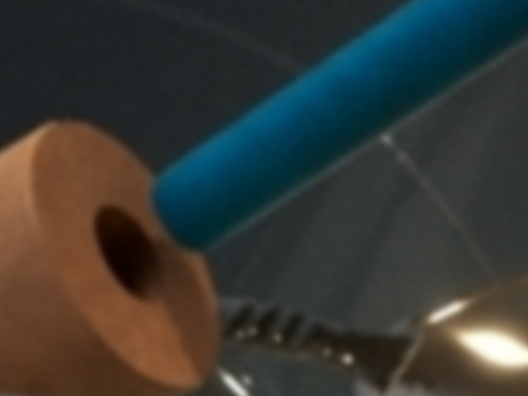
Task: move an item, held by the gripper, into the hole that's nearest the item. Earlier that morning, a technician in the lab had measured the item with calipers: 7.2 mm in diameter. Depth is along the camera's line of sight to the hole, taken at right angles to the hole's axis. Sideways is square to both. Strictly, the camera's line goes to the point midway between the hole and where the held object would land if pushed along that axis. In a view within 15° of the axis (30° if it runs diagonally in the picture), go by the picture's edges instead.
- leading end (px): [175, 218]
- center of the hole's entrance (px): [129, 254]
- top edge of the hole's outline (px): [102, 205]
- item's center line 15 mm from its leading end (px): [315, 124]
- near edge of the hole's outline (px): [107, 266]
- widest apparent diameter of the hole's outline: 110 px
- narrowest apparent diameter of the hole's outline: 50 px
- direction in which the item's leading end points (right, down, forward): [-0.79, 0.41, 0.46]
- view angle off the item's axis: 62 degrees
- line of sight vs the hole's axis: 62 degrees
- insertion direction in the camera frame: [-0.83, 0.37, 0.42]
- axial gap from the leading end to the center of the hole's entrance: 2.2 mm
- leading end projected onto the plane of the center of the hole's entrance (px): [153, 230]
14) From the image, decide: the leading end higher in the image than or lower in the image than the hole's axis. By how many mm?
0.7 mm higher
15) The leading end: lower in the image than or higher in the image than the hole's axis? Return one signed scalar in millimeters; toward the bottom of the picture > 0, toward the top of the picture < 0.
-0.7
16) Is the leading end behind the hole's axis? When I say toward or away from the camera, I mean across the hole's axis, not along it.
yes
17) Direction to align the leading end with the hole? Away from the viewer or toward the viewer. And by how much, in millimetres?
5.7 mm toward
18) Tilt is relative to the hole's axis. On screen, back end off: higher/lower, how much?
Higher, 4°
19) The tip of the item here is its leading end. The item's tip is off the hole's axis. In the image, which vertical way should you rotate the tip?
Up
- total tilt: 4 degrees
